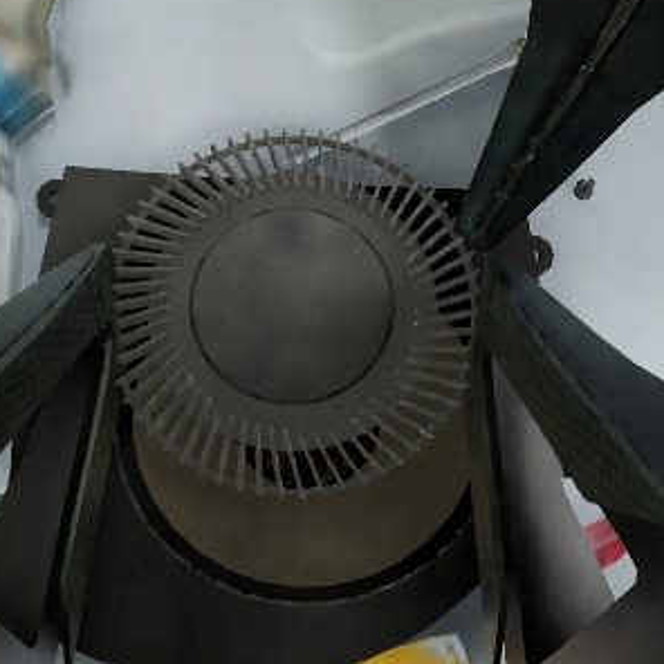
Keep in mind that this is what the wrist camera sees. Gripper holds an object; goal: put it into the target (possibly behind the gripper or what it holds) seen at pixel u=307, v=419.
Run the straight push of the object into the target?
Not yet. Move the object 2.4 mm right and 17.5 mm down in the image. Then guide it straight in.
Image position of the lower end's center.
(292, 308)
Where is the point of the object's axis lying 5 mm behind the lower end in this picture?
(291, 303)
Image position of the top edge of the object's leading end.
(293, 138)
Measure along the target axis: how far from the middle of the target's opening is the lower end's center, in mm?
Can't tell exactly from nearly end-on: probably 0 to 5 mm. A look from the side would help.
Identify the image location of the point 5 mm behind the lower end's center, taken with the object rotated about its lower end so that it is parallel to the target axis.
(291, 303)
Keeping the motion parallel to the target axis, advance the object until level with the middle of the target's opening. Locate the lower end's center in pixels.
(292, 311)
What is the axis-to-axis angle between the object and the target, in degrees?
0.2°
